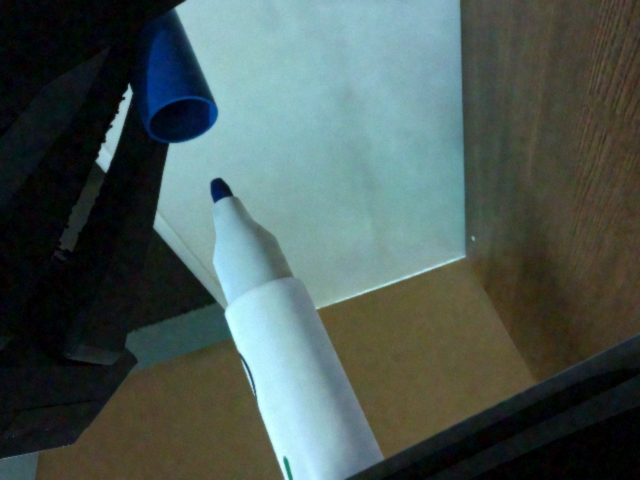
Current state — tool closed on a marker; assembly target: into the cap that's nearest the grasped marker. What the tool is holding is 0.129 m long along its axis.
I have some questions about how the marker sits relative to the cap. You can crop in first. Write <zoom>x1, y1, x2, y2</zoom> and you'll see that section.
<zoom>40, 0, 360, 320</zoom>
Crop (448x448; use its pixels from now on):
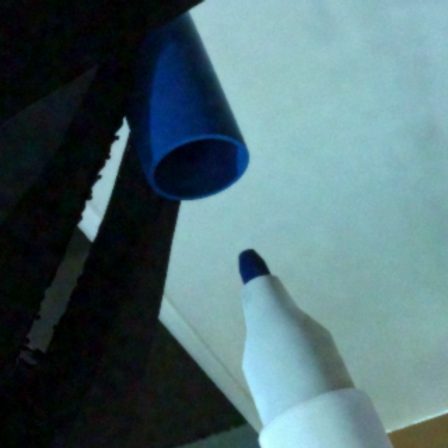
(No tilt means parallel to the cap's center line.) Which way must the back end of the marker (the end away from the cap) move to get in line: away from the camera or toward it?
Away from the camera
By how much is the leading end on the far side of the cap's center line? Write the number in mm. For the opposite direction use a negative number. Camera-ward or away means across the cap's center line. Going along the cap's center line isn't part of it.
+2
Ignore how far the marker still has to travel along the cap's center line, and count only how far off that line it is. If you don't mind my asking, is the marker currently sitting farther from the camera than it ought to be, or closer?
farther
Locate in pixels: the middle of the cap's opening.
[199, 169]
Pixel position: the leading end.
[245, 250]
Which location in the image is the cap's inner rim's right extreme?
[243, 154]
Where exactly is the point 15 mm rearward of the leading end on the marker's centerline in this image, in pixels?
[281, 337]
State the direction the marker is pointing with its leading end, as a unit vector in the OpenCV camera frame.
[-0.40, -0.84, 0.38]
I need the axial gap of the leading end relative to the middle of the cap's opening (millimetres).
14
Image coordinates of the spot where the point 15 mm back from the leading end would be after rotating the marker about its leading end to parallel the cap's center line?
[280, 341]
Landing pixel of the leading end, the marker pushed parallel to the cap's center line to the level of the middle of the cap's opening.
[214, 171]
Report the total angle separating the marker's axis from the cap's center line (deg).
5
